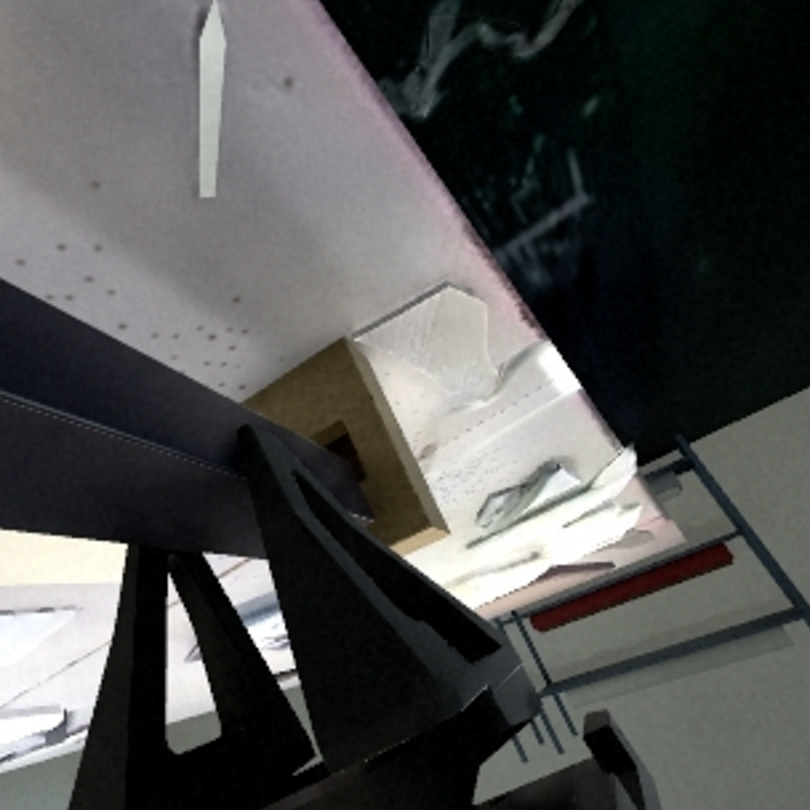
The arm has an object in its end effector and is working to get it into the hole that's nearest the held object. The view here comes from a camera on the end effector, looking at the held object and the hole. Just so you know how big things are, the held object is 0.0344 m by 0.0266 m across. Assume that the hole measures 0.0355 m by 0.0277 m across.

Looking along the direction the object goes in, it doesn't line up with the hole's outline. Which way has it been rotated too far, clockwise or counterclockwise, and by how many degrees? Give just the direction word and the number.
counterclockwise 4
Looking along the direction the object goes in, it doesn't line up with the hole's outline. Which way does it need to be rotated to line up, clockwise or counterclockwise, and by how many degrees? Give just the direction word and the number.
clockwise 4
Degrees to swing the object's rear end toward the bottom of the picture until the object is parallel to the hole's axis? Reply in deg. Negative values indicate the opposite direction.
0
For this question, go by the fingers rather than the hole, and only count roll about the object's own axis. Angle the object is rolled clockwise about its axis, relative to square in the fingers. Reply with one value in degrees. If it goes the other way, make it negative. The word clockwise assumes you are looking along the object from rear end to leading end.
2
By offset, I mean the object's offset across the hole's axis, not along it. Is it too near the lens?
Yes
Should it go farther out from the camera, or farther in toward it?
Farther out from the camera, 13 mm.
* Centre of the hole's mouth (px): (317, 468)
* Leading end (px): (324, 511)
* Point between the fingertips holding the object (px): (202, 471)
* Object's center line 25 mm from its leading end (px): (289, 501)
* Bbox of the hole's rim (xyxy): [271, 418, 367, 518]
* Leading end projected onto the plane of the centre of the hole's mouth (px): (331, 514)
